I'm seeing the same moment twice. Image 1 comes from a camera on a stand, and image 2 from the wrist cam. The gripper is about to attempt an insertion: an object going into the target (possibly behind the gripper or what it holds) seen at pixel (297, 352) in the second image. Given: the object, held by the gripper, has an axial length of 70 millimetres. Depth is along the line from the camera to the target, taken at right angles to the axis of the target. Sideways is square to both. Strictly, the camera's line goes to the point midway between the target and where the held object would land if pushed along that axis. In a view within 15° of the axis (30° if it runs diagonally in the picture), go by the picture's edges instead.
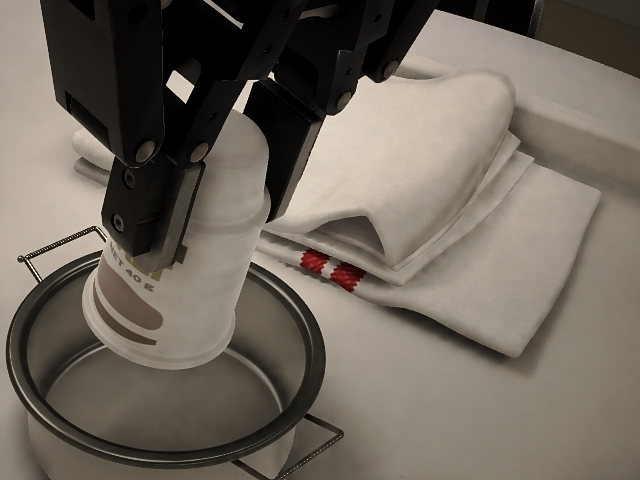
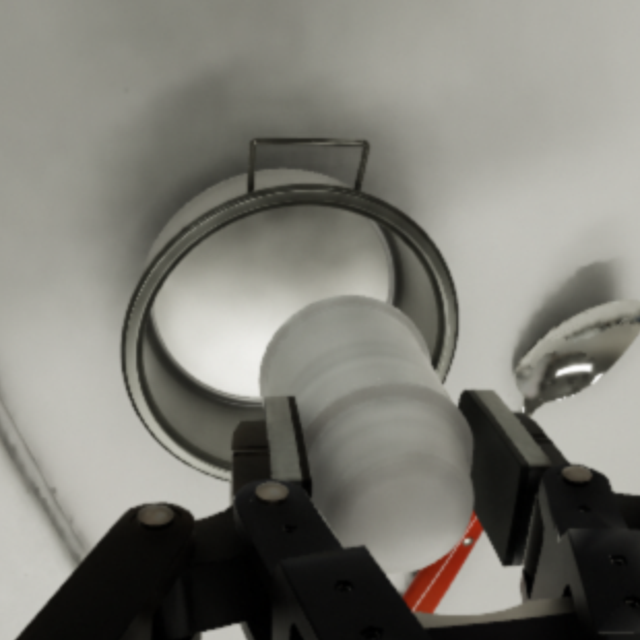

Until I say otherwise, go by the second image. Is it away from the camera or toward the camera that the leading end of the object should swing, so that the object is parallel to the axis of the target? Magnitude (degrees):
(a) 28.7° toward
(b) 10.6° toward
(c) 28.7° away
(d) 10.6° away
b

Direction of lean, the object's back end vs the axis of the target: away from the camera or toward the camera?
toward

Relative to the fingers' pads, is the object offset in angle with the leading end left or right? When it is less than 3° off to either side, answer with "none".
none

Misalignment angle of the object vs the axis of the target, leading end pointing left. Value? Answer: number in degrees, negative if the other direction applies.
-1.3
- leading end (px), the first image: (158, 311)
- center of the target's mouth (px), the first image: (169, 341)
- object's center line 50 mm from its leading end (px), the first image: (200, 185)
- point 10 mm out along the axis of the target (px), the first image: (170, 318)
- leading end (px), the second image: (345, 377)
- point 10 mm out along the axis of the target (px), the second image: (305, 370)
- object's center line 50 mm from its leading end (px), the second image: (384, 471)
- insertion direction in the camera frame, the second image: [-0.15, -0.48, 0.86]
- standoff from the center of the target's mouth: 20.3 mm
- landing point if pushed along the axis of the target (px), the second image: (327, 340)
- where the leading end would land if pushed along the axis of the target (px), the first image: (155, 359)
